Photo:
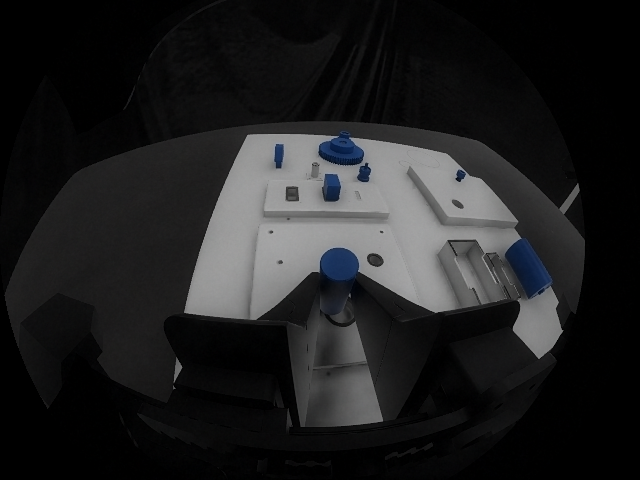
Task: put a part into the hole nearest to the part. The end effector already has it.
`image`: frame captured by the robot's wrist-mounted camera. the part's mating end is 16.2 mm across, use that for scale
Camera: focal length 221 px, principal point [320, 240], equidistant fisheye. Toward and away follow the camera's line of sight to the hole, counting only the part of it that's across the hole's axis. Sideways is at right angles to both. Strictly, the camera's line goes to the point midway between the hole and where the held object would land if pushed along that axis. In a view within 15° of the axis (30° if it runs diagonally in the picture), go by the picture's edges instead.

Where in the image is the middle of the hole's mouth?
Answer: [341, 310]

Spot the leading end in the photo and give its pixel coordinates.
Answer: [331, 302]

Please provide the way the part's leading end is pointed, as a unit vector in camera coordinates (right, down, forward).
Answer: [-0.02, 0.57, 0.82]

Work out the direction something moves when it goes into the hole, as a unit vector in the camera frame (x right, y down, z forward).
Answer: [-0.10, 0.68, 0.73]

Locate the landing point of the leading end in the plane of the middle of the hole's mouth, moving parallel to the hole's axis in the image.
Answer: [331, 304]

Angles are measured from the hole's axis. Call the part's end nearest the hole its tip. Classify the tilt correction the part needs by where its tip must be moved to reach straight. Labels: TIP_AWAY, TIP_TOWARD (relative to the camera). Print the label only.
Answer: TIP_TOWARD

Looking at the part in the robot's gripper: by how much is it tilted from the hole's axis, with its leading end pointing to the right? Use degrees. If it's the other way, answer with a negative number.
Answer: 1
